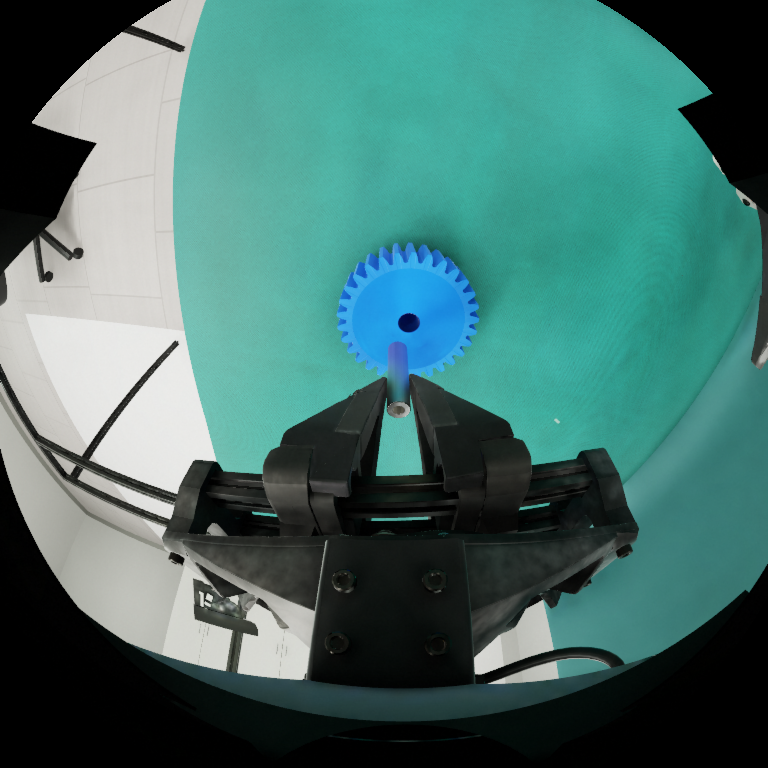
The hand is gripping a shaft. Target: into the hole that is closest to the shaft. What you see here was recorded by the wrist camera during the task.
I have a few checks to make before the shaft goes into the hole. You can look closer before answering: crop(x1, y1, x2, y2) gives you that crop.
crop(380, 300, 500, 420)
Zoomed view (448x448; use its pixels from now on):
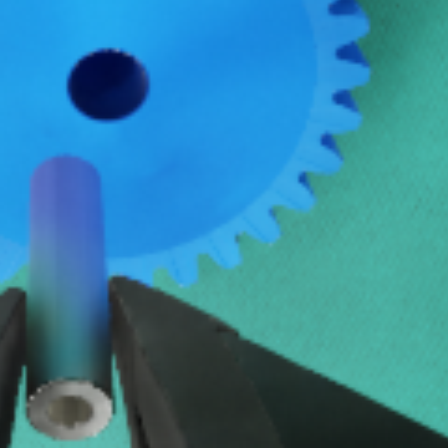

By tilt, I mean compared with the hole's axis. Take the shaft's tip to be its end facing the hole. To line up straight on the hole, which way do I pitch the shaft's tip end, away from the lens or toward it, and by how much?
Away from the lens, 3°

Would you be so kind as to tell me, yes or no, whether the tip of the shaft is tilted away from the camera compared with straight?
No

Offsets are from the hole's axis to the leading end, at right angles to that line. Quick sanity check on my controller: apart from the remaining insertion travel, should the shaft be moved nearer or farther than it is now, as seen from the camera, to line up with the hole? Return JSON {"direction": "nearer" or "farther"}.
{"direction": "nearer"}

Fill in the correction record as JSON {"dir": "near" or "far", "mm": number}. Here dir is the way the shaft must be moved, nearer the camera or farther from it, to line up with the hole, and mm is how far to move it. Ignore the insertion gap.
{"dir": "near", "mm": 7.6}

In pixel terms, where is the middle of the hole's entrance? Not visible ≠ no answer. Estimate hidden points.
(108, 86)

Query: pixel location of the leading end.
(65, 183)

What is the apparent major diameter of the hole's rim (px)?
77 px

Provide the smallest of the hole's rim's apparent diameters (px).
68 px

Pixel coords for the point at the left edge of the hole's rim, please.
(69, 89)

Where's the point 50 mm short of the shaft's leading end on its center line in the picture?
(69, 394)

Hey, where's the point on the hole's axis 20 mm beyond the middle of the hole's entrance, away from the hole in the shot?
(115, 139)

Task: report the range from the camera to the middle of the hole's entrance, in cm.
20.5 cm

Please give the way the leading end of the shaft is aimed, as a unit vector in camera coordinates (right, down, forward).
[0.02, -0.66, 0.75]

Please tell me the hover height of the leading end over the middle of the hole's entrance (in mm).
19.9 mm

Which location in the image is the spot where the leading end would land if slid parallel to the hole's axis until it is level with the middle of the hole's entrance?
(62, 127)

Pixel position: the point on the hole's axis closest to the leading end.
(115, 139)
